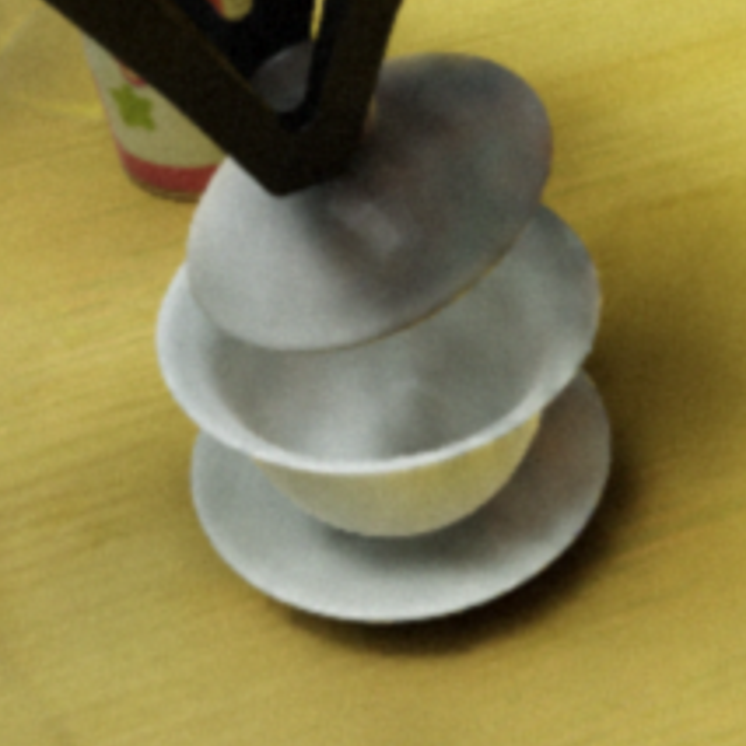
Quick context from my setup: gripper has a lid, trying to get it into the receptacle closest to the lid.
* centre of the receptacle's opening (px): (376, 301)
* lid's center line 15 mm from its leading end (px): (331, 141)
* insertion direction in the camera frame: [0.11, 0.72, 0.69]
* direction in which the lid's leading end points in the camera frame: [0.38, 0.60, 0.70]
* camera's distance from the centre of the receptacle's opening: 26.0 cm
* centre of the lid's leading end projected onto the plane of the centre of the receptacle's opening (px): (379, 285)
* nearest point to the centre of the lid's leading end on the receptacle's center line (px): (361, 213)
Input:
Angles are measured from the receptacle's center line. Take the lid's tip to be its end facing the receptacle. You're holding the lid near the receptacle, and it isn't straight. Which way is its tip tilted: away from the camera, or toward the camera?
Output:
away
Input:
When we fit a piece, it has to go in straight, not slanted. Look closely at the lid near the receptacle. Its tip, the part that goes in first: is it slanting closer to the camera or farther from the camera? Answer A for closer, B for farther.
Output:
B
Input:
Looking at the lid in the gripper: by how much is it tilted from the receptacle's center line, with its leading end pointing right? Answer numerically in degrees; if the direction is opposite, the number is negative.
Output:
17
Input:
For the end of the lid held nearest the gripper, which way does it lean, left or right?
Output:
left
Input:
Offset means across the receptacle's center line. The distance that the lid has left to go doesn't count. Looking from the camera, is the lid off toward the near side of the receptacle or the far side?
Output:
Far side
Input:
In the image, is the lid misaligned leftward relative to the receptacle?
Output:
No
